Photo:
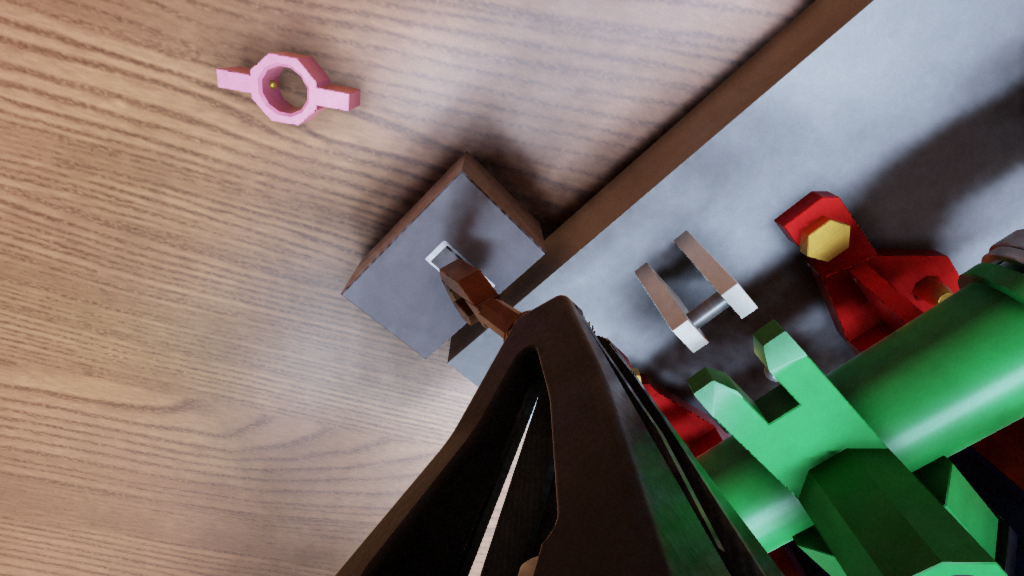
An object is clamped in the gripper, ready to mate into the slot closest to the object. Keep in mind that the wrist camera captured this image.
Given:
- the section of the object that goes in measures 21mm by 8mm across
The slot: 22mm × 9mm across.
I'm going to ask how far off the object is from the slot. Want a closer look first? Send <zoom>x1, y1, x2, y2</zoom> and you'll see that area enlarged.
<zoom>340, 200, 550, 410</zoom>
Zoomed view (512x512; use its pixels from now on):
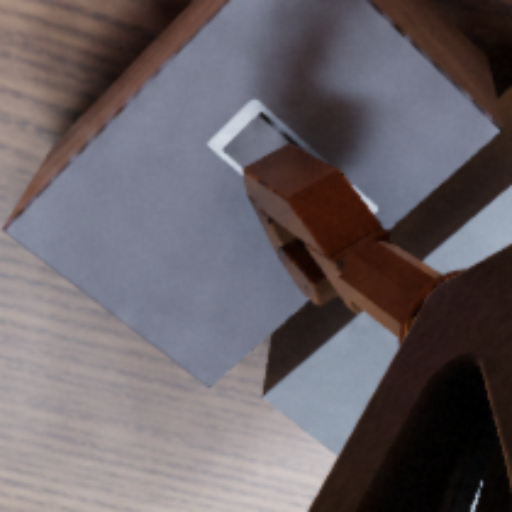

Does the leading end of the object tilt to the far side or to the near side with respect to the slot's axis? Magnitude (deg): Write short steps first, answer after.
Leading end at [285, 211]
30 mm back along its center line: [363, 266]
If it were straight, that would be at [267, 321]
The difference has a component of 55.9 px to the near side
At about 6.95 px/mm, that's 55.9 / 6.95 = 8.0 mm
Its tail end leans asin(8.0 / 30) = 15° that way, so its leading end points to the far side
Final answer: far side, 15°

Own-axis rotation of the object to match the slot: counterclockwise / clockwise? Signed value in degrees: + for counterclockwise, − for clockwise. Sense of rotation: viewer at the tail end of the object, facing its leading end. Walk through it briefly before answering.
Across its leading end, its midline runs from [261, 224] to [308, 198]
Matched to the slot, that would run from [267, 232] to [302, 189]
So it's rolled about 24° clockwise
Final answer: 24

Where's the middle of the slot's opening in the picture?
[294, 177]

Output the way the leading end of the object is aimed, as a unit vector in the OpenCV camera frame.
[-0.42, -0.23, 0.88]

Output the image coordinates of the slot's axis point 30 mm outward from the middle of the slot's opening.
[279, 275]

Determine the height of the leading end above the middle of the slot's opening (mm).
10.5 mm

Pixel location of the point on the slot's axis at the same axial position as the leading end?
[289, 207]

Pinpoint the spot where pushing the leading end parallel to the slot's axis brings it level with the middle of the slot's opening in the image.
[290, 180]
